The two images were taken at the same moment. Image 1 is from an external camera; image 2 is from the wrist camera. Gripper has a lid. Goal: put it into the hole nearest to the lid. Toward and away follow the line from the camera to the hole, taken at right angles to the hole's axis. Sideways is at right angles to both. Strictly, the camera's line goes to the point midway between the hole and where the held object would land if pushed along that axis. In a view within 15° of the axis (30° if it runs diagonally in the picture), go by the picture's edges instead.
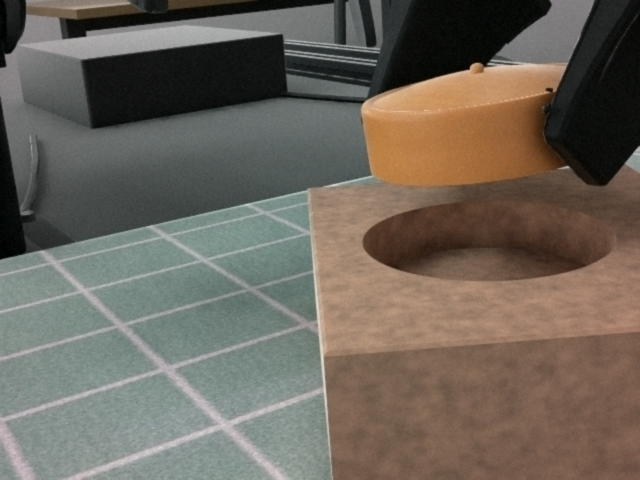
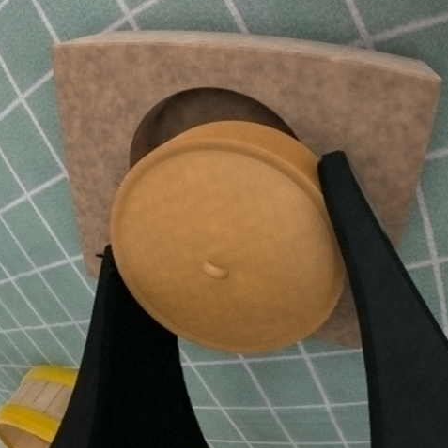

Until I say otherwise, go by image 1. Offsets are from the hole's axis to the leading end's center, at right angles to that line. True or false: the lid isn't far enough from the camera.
False
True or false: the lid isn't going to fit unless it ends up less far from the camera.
True
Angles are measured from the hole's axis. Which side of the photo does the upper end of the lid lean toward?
The left.
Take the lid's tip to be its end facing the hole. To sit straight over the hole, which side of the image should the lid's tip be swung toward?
Left
